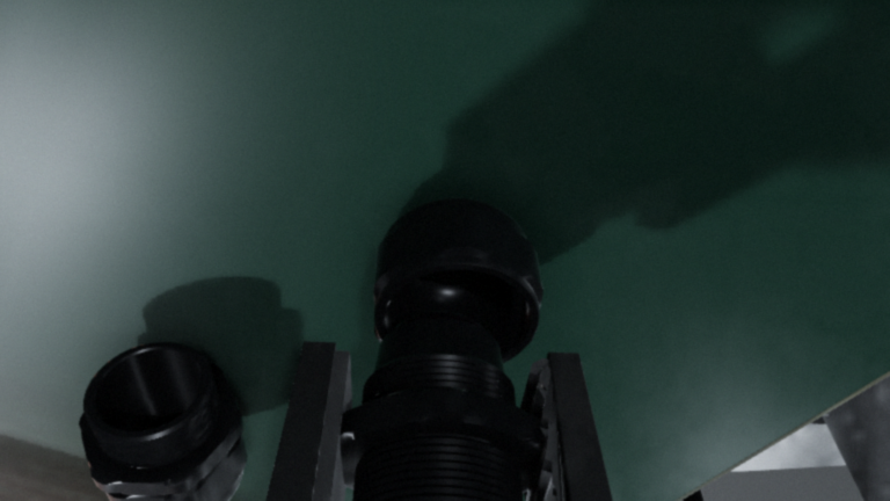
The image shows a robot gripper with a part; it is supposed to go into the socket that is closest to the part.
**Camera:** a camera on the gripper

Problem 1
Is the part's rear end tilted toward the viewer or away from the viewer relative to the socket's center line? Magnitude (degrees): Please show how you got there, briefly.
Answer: Leading end at x=439, y=337
30 mm back along its center line: x=438, y=462
If it were straight, that would be at x=440, y=453
The difference has a component of 9.6 px away from the viewer
At about 2.75 px/mm, that's 9.6 / 2.75 = 3.5 mm
Its rear end leans asin(3.5 / 30) = 7° that way, so its leading end points toward the viewer
Final answer: Away, 7 degrees
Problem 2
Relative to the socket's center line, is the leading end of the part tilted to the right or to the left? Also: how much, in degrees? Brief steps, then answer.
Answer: Leading end at x=439, y=337
30 mm back along its center line: x=438, y=462
If it were straight, that would be at x=440, y=453
The difference has a component of 2.8 px to the left
At about 5.06 px/mm, that's 2.8 / 5.06 = 0.6 mm
Its rear end leans asin(0.6 / 30) = 1° that way, so its leading end points to the right
Final answer: Right, 1 degree
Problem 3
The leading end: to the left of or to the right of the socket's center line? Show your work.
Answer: Leading end at x=439, y=337, socket at x=457, y=323
Gap along the axis ≈ 2.7 mm
Pushed straight in, it lands at x=439, y=327
Its miss has a component of 17.8 px to the left
Scale that way ≈ 4.34 px/mm
Offset = 17.8 / 4.34 = 4.1 mm
Final answer: Left
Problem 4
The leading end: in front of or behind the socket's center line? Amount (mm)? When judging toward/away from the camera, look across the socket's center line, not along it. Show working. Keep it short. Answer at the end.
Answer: Leading end at x=439, y=337, socket at x=457, y=323
Gap along the axis ≈ 2.7 mm
Pushed straight in, it lands at x=439, y=327
Its miss has a component of 4.3 px away from the viewer
Scale that way ≈ 2.91 px/mm
Offset = 4.3 / 2.91 = 1.5 mm
Final answer: Behind, 1.5 mm
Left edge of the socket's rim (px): x=384, y=324
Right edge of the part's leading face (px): x=489, y=336
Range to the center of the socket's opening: 15.9 cm
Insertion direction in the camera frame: [-0.01, -0.67, 0.74]
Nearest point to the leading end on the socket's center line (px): x=457, y=332
